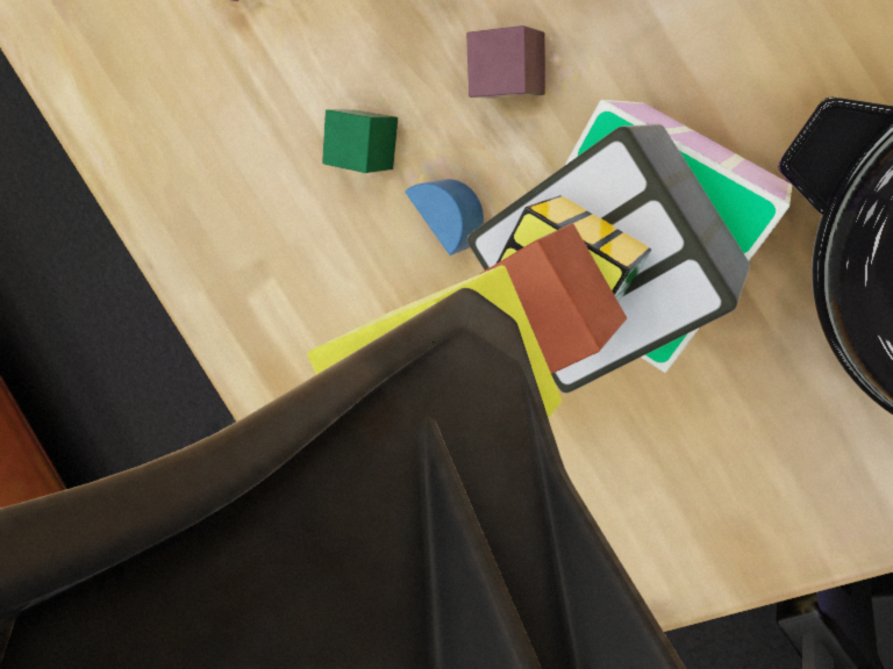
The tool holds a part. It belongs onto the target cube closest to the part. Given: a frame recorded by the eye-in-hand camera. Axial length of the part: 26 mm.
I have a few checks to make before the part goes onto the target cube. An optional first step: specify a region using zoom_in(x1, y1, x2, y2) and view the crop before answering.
zoom_in(320, 190, 710, 580)
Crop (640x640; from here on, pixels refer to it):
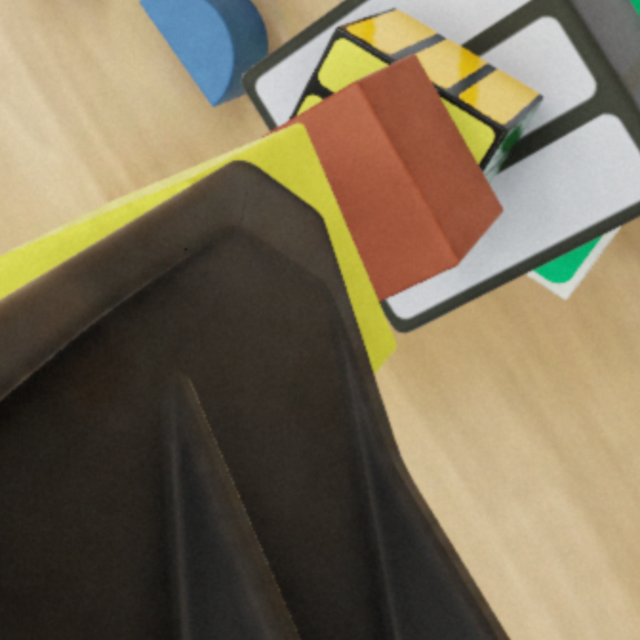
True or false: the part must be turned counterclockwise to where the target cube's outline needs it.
True
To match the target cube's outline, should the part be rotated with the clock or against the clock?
against
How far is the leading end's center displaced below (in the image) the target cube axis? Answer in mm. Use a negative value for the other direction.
-0.3
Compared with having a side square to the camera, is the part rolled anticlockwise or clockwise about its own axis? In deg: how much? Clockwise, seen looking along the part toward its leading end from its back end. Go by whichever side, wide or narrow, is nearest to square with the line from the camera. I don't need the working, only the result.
Clockwise, 15°
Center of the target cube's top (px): [322, 218]
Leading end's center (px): [250, 270]
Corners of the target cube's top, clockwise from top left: [196, 175], [355, 78], [461, 265], [293, 344]
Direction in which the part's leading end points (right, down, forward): [0.44, -0.28, 0.85]
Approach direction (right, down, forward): [0.45, -0.28, 0.85]
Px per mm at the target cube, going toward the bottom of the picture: 7.6
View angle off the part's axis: 31°
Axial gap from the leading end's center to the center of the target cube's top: 22.4 mm
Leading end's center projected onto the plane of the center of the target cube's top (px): [324, 216]
